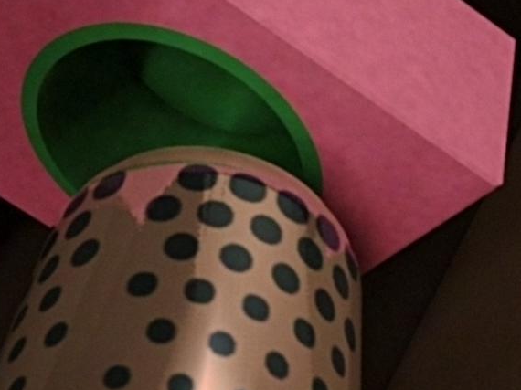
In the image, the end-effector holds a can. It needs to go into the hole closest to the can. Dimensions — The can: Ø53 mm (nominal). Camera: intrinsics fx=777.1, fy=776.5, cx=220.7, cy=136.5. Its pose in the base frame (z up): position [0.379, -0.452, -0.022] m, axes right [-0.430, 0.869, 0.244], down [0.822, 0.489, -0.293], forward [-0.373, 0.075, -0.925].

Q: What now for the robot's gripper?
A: Swing the can's rear end 9 degrees to the left and 5 degrees further from the camera, pivoting on its leading end. Shift the can 14.2 mm to the left and 5.2 mm further from the camera. Then guide it straight in.
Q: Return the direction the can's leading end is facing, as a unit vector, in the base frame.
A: [-0.88, -0.14, -0.46]
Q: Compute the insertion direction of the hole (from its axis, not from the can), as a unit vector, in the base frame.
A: [-0.93, 0.00, -0.36]
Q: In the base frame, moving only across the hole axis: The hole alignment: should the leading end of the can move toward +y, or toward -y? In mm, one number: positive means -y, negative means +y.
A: 13.6
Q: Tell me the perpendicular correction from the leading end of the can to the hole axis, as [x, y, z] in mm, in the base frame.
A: [2.4, -13.6, -6.0]
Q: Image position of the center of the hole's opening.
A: (165, 156)
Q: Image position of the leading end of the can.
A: (210, 239)
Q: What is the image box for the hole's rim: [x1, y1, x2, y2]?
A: [37, 39, 303, 250]
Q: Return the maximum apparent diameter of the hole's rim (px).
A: 286 px
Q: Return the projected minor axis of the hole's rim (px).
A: 185 px
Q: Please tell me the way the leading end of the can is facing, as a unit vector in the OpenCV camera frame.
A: [0.14, -0.66, 0.74]
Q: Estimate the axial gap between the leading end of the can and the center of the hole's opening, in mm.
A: 17.2 mm
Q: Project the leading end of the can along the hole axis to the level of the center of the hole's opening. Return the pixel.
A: (238, 172)
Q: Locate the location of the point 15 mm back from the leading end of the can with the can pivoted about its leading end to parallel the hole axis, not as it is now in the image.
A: (180, 308)
